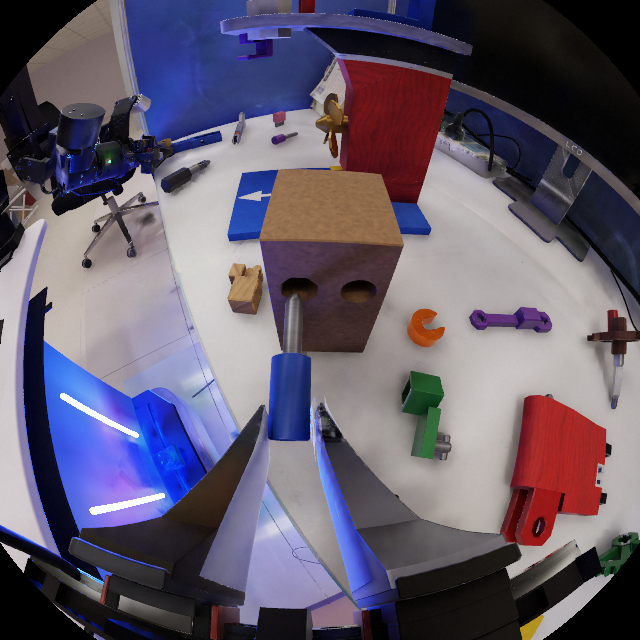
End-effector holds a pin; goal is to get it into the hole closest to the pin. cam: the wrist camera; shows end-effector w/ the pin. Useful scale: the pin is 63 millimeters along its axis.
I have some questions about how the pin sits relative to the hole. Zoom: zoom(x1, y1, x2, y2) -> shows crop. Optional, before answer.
zoom(140, 220, 360, 440)
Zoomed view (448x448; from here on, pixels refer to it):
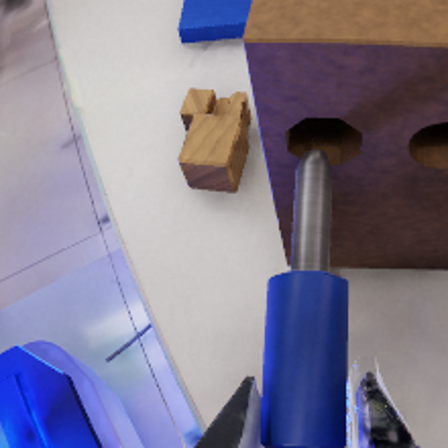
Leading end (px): (315, 154)
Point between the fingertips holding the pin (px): (305, 391)
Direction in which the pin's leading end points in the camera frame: [0.00, -0.91, 0.42]
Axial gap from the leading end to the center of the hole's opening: 0.0027 m
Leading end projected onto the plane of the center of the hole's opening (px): (316, 144)
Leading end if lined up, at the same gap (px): (323, 152)
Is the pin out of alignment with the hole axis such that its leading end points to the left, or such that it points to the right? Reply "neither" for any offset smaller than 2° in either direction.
neither
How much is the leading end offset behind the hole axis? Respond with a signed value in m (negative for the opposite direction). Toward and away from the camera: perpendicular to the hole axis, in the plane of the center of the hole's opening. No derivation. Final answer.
+0.0011
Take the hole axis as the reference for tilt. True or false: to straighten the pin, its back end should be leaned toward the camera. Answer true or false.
true
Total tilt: 7°
